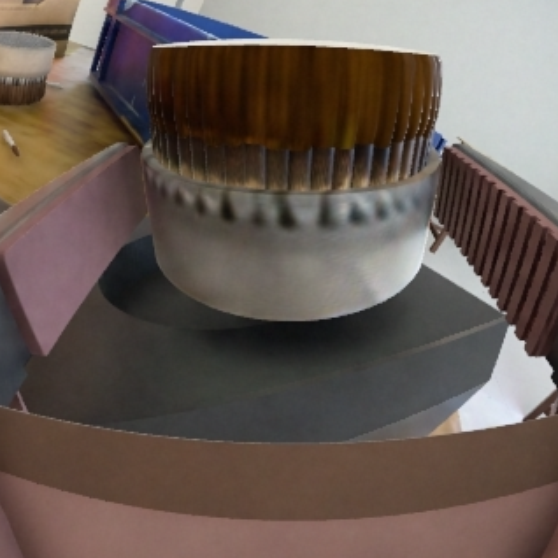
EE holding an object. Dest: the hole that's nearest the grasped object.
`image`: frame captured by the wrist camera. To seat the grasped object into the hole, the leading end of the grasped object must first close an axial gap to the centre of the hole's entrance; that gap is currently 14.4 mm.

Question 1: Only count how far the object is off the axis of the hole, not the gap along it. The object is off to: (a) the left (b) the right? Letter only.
b

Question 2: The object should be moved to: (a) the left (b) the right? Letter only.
a
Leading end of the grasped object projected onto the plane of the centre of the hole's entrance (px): (287, 275)
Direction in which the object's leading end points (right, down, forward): [-0.03, 0.86, 0.51]
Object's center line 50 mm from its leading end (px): (293, 65)
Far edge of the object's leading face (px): (280, 183)
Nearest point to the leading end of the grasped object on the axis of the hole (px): (218, 221)
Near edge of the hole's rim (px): (208, 329)

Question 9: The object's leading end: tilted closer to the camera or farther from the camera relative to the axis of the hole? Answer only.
Farther
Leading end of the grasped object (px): (289, 233)

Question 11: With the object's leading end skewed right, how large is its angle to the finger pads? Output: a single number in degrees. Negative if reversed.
-1

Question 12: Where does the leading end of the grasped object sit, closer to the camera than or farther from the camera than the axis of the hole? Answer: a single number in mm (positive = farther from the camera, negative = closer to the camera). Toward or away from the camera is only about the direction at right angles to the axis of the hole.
-11.4

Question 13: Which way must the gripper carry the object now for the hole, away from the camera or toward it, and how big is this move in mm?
Away from the camera, 11.4 mm.
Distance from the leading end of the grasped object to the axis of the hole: 25.1 mm
